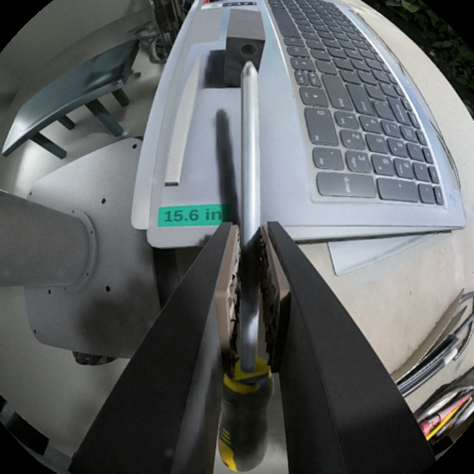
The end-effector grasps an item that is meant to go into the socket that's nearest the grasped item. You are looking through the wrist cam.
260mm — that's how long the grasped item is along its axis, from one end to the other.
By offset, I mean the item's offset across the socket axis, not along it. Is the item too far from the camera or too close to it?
Too close to the camera, by 5 mm.

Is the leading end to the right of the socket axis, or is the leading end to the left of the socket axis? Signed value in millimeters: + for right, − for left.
0

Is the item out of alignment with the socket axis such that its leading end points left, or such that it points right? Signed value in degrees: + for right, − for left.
0

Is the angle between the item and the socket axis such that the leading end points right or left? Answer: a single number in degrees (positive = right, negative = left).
0

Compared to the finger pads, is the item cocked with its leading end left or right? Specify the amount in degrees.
right, 1°

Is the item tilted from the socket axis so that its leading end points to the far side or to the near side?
near side

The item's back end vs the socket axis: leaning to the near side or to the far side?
far side

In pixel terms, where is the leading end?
[248, 61]

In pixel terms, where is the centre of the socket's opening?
[248, 50]

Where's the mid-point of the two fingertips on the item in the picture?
[250, 254]

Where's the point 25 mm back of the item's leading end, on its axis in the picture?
[249, 101]

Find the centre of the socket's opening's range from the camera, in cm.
13.0 cm

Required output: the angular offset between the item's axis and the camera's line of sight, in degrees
46°

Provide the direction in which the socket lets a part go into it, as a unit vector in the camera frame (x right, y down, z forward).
[0.02, -0.99, 0.14]

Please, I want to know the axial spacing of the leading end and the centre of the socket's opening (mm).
20 mm

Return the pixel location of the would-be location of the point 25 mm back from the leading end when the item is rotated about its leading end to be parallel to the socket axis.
[249, 92]

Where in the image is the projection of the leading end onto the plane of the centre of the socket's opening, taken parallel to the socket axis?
[248, 43]

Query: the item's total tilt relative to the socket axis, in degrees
13°
